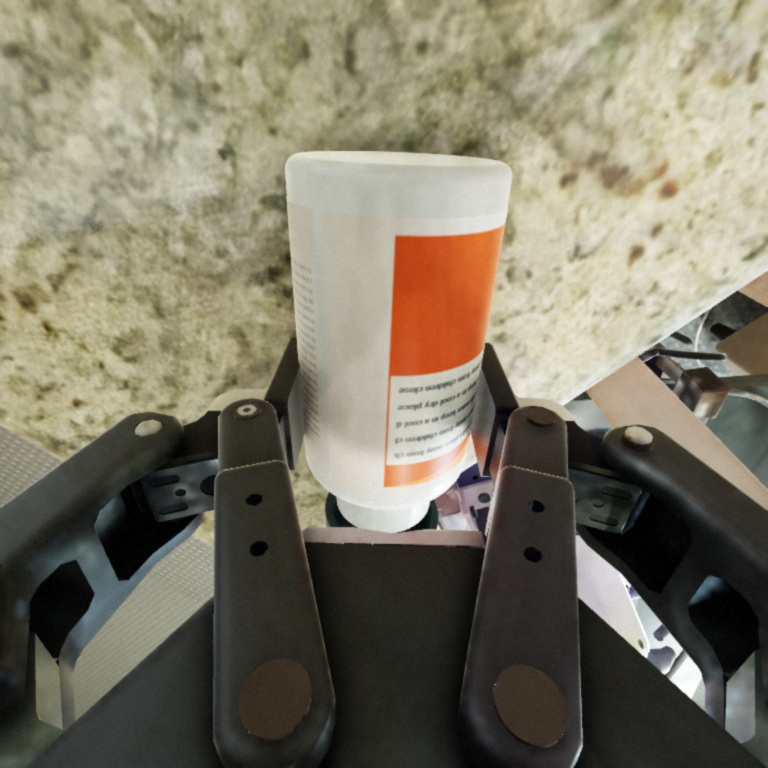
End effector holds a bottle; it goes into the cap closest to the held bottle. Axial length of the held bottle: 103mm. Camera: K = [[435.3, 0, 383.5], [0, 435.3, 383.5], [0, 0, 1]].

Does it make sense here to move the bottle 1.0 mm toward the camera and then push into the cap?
No. That move goes the wrong way. Tilt the bottle's tail end 5 deg right, pivoting on its leading end. Shift the bottle 1.0 mm away from the camera. Then slide it straight in.

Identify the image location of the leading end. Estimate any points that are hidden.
(383, 496)

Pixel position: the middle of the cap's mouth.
(382, 506)

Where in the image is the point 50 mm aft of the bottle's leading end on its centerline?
(389, 367)

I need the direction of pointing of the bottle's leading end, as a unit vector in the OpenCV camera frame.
[-0.04, 0.86, 0.51]

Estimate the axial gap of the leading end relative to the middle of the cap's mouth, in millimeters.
6.0 mm

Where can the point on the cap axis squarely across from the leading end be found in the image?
(384, 494)

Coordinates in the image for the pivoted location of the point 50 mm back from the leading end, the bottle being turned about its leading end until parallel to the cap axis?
(404, 369)

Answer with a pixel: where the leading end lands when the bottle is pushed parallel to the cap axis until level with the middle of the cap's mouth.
(381, 508)

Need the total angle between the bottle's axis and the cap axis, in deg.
5 deg
